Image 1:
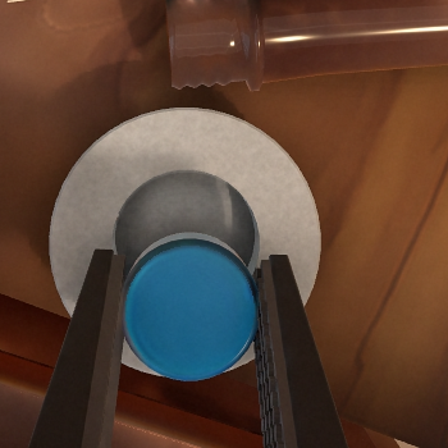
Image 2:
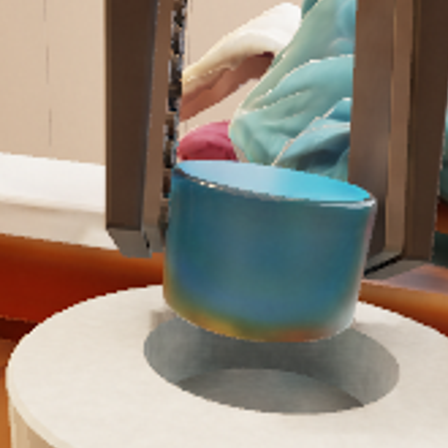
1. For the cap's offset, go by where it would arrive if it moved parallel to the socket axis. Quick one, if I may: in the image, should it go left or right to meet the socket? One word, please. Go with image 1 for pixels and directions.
left

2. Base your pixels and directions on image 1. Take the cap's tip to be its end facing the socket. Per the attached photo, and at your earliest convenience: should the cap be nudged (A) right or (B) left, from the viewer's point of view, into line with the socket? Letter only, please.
B

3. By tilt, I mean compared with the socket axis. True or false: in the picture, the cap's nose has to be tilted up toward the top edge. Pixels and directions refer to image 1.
True

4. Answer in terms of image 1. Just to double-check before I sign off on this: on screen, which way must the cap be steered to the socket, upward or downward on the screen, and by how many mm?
Upward, 13 mm

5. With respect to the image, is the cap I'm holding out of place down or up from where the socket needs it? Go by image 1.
down

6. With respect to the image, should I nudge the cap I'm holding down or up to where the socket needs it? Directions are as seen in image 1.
up
